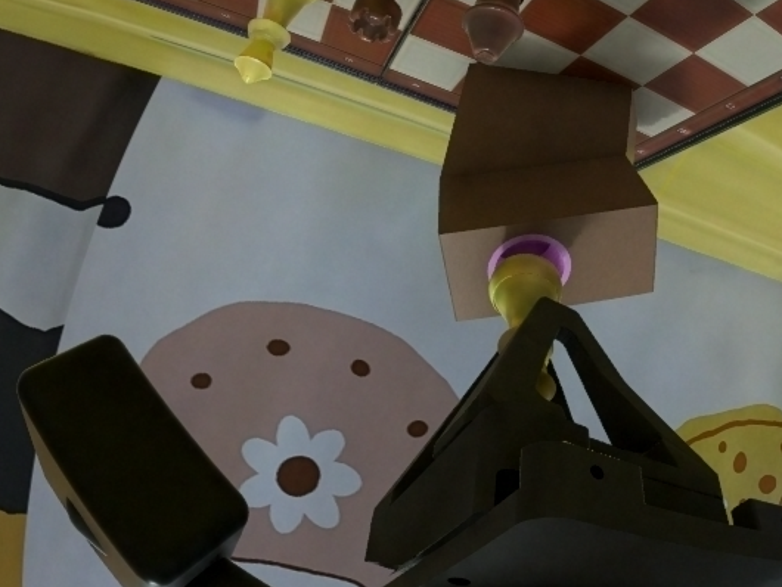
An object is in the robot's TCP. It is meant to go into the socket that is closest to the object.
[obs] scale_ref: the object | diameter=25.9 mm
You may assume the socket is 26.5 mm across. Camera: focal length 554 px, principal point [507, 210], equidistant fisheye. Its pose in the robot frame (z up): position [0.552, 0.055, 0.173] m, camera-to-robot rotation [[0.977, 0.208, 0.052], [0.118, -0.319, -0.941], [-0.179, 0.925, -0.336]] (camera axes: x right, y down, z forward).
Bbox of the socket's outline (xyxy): [494, 240, 564, 297]
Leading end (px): [525, 280]
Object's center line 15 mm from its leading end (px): [525, 307]
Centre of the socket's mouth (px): [529, 269]
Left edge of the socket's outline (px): [495, 277]
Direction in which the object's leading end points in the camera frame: [0.03, -0.51, 0.86]
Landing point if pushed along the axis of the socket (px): [522, 264]

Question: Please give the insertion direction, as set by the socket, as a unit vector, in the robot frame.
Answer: [-0.15, -0.67, -0.73]

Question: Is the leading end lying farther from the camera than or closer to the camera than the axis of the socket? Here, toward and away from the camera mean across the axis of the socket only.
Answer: Closer

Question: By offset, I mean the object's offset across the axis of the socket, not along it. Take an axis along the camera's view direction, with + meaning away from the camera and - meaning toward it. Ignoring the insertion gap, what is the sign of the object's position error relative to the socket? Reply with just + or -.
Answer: -
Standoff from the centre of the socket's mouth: 10.0 mm

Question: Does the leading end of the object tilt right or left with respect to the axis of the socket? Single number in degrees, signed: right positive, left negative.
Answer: 7

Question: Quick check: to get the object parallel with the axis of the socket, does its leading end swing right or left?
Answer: Left
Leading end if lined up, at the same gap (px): [533, 285]

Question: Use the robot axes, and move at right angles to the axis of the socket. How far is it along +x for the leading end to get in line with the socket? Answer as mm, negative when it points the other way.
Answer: 3.3
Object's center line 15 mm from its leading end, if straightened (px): [531, 307]

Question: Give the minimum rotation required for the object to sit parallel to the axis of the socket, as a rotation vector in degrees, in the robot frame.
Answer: [-2, 5, -4]
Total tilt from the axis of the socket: 7 degrees
